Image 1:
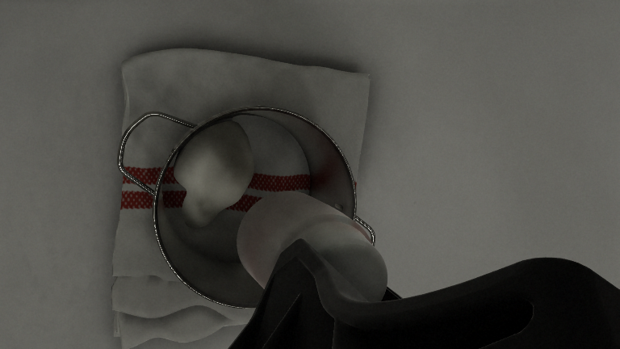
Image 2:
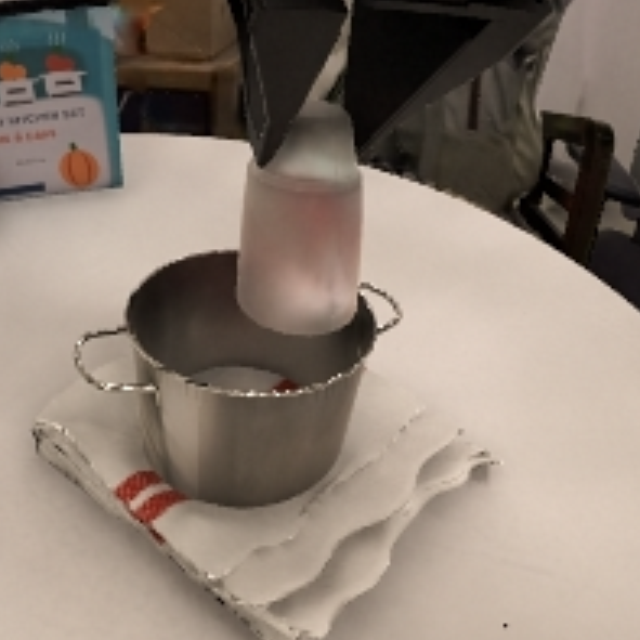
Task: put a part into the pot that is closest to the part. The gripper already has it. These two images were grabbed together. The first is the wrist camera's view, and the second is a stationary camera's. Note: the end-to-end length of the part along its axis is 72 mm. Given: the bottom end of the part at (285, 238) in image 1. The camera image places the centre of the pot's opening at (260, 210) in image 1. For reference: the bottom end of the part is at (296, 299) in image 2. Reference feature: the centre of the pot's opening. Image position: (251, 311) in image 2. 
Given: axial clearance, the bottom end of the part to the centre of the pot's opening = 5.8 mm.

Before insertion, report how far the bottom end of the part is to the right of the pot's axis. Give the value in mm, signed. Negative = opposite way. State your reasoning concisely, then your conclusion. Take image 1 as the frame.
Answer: Leading end at (285, 238), pot at (260, 210)
Gap along the axis ≈ 5.8 mm
Pushed straight in, it lands at (282, 235)
Its miss has a component of 21.9 px to the right
Scale that way ≈ 2.11 px/mm
Offset = 21.9 / 2.11 = 10.4 mm
Answer: 10.4
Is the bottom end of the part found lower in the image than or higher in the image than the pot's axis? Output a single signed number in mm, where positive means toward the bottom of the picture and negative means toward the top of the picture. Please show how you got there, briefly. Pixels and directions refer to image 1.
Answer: Leading end at (285, 238), pot at (260, 210)
Gap along the axis ≈ 5.8 mm
Pushed straight in, it lands at (282, 235)
Its miss has a component of 27.1 px toward the bottom of the picture
Scale that way ≈ 2.1 px/mm
Offset = 27.1 / 2.1 = 12.9 mm
Answer: 12.9
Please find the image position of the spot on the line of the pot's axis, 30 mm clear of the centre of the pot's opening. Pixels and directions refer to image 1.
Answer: (275, 224)
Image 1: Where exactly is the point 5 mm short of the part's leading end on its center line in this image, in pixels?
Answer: (288, 242)
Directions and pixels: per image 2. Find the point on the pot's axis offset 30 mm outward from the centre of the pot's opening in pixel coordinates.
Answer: (256, 239)
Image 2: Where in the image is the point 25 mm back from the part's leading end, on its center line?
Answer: (304, 240)
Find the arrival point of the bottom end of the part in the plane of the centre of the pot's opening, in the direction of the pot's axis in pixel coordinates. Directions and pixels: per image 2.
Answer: (295, 312)
